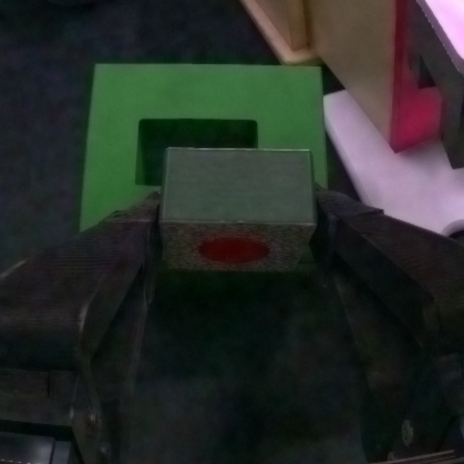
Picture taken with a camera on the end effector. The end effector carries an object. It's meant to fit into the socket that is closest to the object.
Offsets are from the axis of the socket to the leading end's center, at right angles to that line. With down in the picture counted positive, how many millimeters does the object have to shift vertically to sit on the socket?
-27.5 mm
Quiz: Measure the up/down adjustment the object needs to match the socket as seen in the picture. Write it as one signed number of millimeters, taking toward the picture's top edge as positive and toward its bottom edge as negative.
+27.5 mm
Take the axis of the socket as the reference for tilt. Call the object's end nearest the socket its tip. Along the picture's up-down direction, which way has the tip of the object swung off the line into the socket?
Downward
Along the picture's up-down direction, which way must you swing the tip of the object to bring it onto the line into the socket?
Upward
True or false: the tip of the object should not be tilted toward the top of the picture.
False
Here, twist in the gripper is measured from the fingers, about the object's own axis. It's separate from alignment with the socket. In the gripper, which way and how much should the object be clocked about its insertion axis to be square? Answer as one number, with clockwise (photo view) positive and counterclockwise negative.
-2°
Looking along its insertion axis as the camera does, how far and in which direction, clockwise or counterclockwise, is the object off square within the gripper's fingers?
It's 2° clockwise off square in the fingers.
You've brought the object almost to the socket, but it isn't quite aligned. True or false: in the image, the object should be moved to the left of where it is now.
True
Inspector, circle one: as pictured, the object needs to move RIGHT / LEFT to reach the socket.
Left
